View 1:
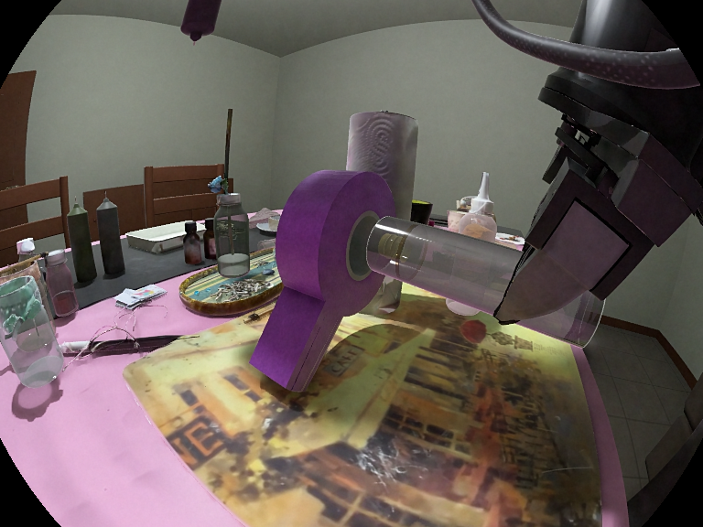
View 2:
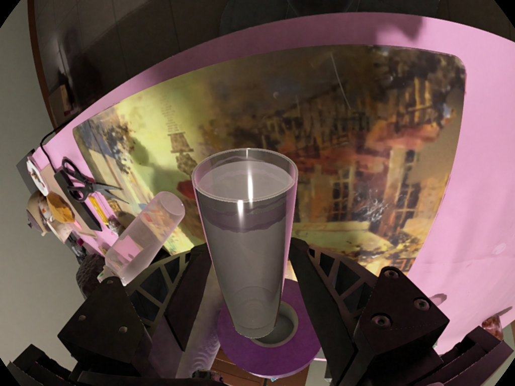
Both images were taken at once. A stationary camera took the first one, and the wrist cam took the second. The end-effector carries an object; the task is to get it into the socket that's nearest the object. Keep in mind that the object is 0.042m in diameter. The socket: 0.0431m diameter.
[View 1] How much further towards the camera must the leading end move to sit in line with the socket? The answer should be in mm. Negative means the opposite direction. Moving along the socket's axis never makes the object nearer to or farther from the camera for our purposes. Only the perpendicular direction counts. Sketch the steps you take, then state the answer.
View 1: leading end at (383, 244), socket at (366, 246)
View 2: leading end at (254, 317), socket at (271, 322)
Let g be the gap along the axis, d the offset away from view 1's camera, and s the offset downward in view 1
s ≈ -4.0 mm
In view 1 it looks 12.4 mm out along the axis: 0.88 g + 0.47 d + 0.01 s = 12.4
In view 2 it looks -13.1 mm across the axis (right is positive): -0.7 d + 0.71 s = -13.1
Solving: g = 6.3 mm, d = 14.7 mm
=> +14.7
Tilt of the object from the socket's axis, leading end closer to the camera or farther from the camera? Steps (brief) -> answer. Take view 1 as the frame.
If it were straight, the object would be seen about 65° from end-on
It's seen about 59° from end-on
Its back end leans 65 - 59 = 6° closer to the camera, so its leading end points farther from the camera
=> farther
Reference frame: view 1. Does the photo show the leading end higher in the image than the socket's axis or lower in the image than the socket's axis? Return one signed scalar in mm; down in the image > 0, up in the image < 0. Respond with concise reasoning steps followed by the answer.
Leading end at (383, 244), socket at (366, 246)
Gap along the axis ≈ 6.3 mm
Pushed straight in, it lands at (376, 242)
Its miss has a component of 5.5 px up in the image
Scale that way ≈ 1.38 px/mm
Offset = 5.5 / 1.38 = 4.0 mm
=> -4.0
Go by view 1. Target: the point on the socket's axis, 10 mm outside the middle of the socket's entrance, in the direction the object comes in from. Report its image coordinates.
(378, 248)
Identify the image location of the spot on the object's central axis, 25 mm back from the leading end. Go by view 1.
(413, 253)
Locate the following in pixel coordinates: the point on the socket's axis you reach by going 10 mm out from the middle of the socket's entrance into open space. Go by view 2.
(269, 319)
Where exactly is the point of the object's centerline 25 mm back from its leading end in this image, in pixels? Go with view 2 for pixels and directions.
(253, 306)
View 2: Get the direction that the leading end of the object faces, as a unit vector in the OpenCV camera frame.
[0.01, 0.82, 0.58]
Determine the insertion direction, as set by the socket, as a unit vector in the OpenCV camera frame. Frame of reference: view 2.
[0.15, 0.81, 0.57]
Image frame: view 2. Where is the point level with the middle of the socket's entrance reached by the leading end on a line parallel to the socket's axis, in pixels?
(255, 319)
